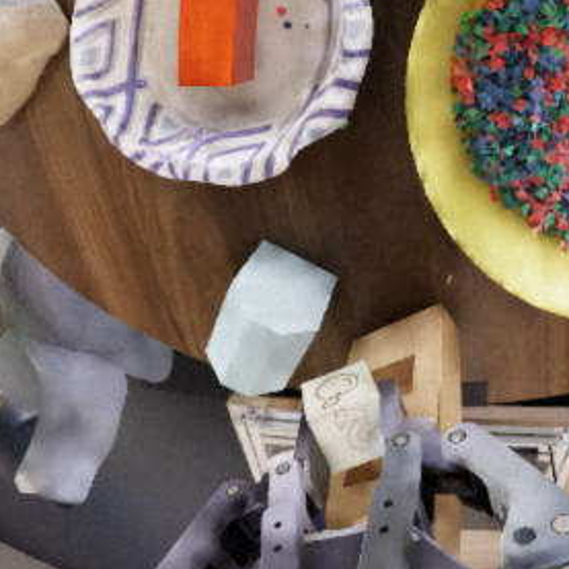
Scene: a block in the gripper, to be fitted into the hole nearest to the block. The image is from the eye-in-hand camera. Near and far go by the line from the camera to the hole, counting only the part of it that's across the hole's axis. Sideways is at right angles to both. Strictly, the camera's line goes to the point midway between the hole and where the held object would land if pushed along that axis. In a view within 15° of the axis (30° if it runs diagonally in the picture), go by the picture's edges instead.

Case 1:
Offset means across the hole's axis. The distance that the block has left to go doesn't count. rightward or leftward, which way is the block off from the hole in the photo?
leftward

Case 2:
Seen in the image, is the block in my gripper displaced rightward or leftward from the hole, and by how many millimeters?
Leftward, 2.2 mm

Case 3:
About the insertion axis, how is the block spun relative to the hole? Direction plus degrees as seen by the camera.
CCW 22.9°

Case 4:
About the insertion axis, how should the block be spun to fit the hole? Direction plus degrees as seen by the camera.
CW 22.9°

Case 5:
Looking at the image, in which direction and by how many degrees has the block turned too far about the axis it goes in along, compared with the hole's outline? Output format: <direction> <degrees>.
counterclockwise 22.9

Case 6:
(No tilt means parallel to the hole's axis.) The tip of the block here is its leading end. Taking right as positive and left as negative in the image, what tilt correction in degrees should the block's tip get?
14.6°

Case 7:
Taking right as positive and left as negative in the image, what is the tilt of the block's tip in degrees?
-14.6°

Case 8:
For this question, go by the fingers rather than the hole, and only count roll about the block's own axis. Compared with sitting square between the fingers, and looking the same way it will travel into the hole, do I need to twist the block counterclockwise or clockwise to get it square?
clockwise
